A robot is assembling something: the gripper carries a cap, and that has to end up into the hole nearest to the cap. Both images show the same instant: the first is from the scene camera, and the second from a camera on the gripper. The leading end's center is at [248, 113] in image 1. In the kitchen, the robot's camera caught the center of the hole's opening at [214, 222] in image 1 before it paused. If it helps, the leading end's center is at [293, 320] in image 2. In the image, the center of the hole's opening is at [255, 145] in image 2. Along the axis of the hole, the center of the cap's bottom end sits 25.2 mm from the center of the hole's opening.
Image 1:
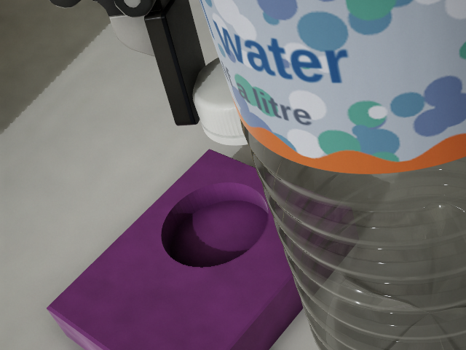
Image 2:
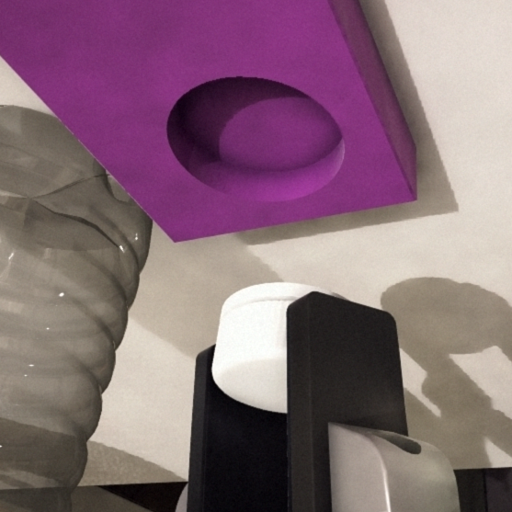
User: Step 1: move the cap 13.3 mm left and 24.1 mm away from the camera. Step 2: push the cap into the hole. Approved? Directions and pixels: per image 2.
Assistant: No. That move goes the wrong way. Shift the cap 13.3 mm left and 24.1 mm toward the camera. Then slide it straight in.
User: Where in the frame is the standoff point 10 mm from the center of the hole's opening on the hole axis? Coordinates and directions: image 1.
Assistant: [205, 202]
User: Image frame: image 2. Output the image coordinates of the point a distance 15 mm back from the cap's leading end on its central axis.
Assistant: [286, 388]
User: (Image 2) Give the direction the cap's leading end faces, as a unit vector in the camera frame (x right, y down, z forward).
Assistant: [0.08, -0.78, 0.62]
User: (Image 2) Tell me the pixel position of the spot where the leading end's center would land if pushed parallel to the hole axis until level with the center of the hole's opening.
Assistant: [305, 224]
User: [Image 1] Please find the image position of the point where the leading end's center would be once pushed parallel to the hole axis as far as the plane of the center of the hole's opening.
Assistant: [266, 168]
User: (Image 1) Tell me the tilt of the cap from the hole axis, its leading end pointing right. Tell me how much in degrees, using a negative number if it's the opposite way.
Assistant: 0
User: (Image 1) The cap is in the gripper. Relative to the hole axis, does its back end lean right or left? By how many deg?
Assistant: 0 degrees
